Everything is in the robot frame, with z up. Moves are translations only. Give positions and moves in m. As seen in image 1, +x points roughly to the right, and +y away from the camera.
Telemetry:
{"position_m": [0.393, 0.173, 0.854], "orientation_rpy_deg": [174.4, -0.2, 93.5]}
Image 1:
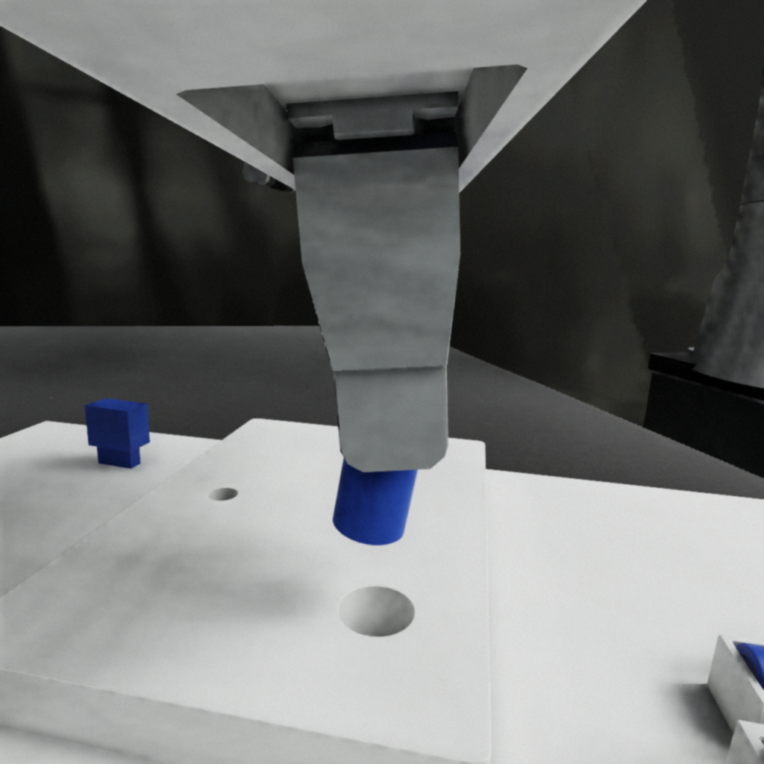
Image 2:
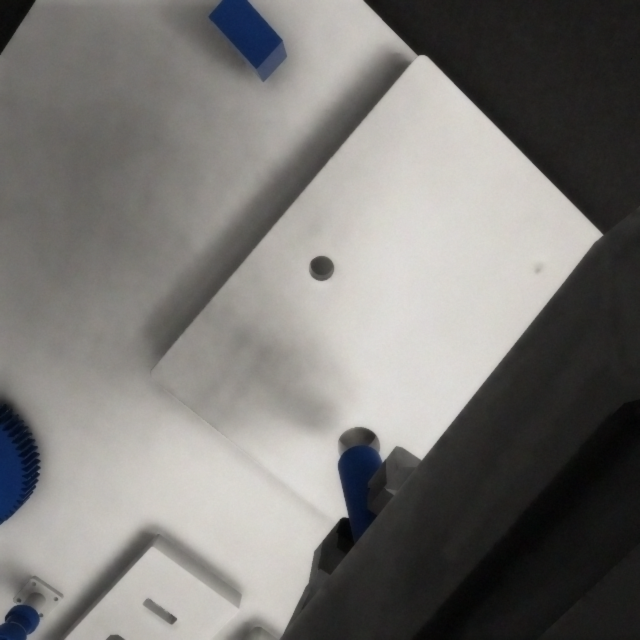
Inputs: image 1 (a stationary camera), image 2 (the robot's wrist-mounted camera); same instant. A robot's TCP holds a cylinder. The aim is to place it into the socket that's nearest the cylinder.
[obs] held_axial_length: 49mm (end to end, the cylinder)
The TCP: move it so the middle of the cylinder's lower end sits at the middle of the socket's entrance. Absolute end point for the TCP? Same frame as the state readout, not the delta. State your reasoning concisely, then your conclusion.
Now at [0.393, 0.173, 0.854]
Move by [0.003, -0.002, -0.019]
x: 0.393 + 0.003 = 0.396
y: 0.173 - 0.002 = 0.171
z: 0.854 - 0.019 = 0.835
Answer: [0.396, 0.171, 0.835]
